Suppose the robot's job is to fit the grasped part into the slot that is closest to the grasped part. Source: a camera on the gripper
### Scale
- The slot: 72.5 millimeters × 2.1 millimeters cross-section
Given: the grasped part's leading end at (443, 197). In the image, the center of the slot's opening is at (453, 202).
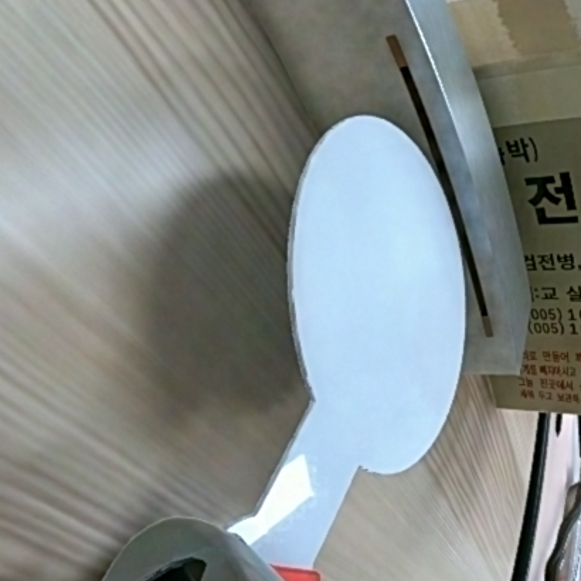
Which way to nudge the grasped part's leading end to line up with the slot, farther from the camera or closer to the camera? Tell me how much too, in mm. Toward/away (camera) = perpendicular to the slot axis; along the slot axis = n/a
1.8 mm farther
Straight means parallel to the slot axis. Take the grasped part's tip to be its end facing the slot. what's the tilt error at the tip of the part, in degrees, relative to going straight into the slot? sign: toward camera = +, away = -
+6°
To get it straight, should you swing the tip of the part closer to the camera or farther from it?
farther
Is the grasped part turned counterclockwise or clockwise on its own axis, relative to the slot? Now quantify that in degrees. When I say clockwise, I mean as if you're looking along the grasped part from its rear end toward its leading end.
1° counterclockwise
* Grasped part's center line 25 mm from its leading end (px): (417, 260)
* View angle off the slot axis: 30°
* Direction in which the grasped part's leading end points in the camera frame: [0.44, -0.80, 0.41]
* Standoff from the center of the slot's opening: 2.7 mm
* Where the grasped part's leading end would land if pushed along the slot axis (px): (445, 193)
